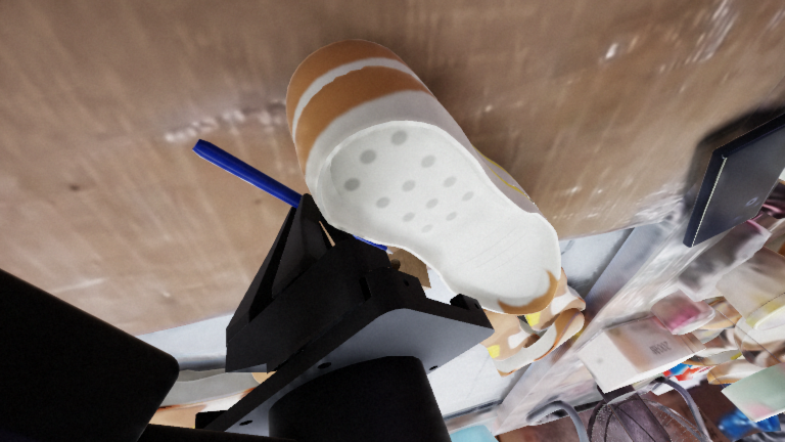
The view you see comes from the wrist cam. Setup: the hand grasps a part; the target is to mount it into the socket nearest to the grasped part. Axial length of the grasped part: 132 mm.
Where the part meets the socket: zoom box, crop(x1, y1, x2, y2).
crop(320, 210, 430, 320)
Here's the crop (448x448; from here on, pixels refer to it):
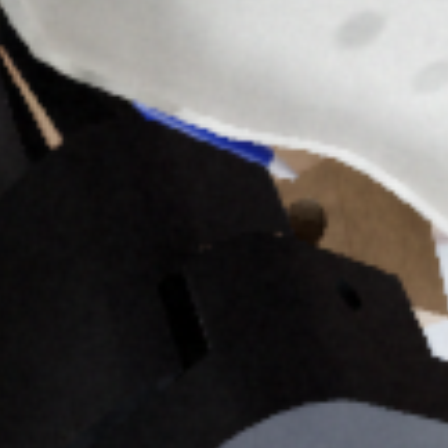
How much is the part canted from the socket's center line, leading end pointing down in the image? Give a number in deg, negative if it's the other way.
+7
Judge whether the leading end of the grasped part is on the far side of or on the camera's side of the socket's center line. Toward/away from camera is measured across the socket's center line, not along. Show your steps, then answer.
Leading end at (294, 176), socket at (303, 224)
Gap along the axis ≈ 15.6 mm
Pushed straight in, it lands at (340, 193)
Its miss has a component of 25.4 px towards the camera
Scale that way ≈ 4.57 px/mm
Offset = 25.4 / 4.57 = 5.6 mm
Final answer: Camera's side
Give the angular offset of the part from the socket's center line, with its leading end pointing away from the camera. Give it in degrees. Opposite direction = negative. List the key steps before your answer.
Leading end at (294, 176)
10 mm back along its center line: (255, 154)
If it were straight, that would be at (262, 164)
The difference has a component of 11.4 px away from the camera
At about 4.8 px/mm, that's 11.4 / 4.8 = 2.4 mm
Its rear end leans asin(2.4 / 10) = 14° that way, so its leading end points towards the camera
Final answer: -14
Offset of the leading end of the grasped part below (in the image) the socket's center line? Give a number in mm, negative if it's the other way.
-7.5
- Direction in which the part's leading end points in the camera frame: [0.67, 0.43, 0.61]
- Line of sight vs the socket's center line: 34°
